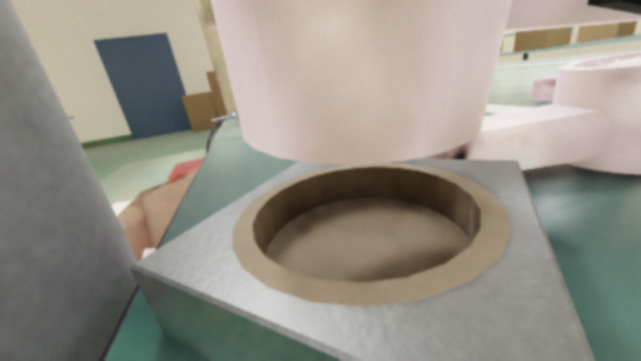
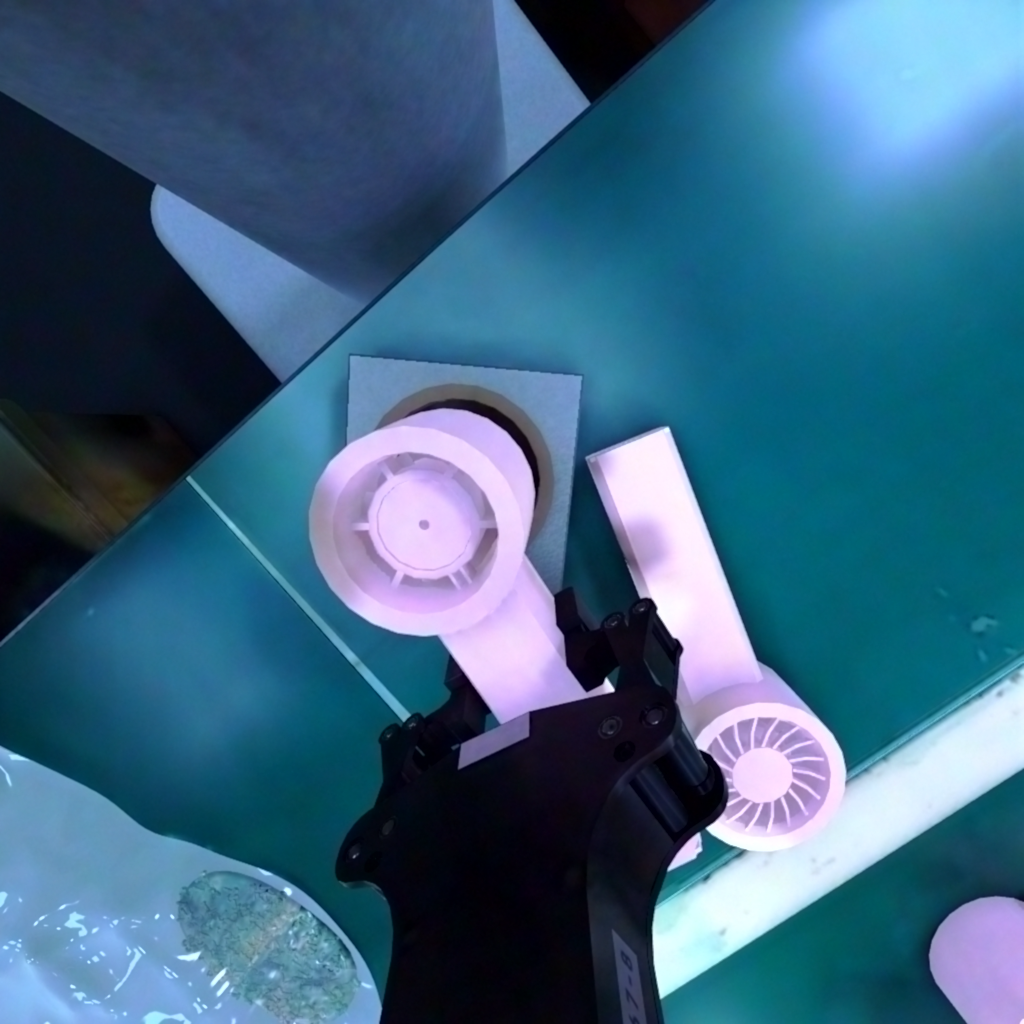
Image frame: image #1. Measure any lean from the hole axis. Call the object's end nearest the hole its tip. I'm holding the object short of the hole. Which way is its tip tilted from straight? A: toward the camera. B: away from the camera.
B

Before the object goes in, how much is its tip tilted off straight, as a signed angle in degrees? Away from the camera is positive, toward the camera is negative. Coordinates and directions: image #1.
+6°

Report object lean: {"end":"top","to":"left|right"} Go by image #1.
{"end":"top","to":"right"}

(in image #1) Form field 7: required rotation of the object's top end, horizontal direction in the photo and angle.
Left, 4°

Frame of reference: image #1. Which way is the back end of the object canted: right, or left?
It's canted right.

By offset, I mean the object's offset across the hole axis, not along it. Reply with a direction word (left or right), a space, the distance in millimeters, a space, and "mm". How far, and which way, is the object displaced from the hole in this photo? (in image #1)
right 1.2 mm
